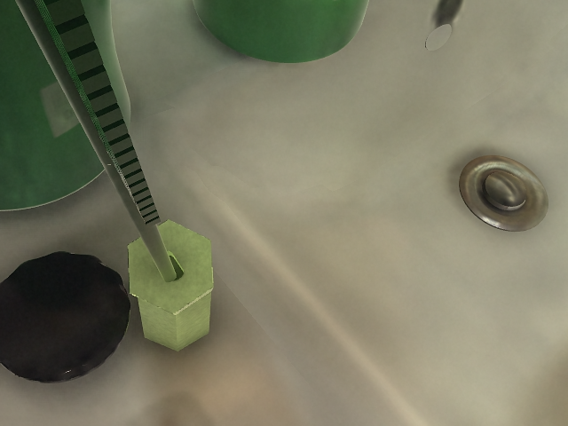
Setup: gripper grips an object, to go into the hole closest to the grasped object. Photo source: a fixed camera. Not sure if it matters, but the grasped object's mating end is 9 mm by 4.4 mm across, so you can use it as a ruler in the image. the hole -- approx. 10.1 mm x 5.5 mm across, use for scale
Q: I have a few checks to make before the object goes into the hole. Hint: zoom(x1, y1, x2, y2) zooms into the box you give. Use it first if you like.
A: zoom(120, 210, 220, 310)
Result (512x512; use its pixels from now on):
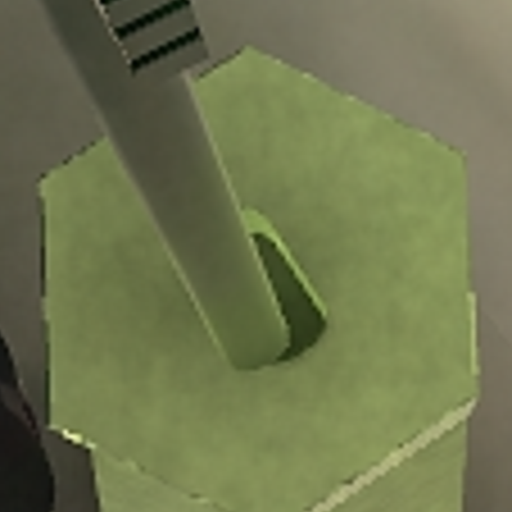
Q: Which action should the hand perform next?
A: Tilt the object's back end 3° to the right and 6° toward the bottom of the picture, pivoting on its leading end. Roll it 5° anticlockwise, as seen from its back end. Move the object 1 mm to the right and 1 mm toward the top of the picture. Then push it straight in.
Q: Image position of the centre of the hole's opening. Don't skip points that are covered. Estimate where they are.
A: (259, 286)
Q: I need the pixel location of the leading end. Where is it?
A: (236, 306)
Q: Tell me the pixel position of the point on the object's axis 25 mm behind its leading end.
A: (197, 223)
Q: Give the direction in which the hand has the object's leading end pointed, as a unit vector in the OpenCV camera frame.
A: [-0.09, 0.27, 0.96]
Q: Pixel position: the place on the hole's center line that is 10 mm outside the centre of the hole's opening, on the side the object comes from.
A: (253, 272)
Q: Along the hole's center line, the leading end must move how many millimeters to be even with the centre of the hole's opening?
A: Can't tell exactly from nearly end-on: about 0 to 9 mm. A look from the side would help.
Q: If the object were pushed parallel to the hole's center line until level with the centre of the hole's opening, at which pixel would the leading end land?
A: (236, 307)
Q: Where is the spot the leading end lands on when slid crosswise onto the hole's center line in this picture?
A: (259, 285)
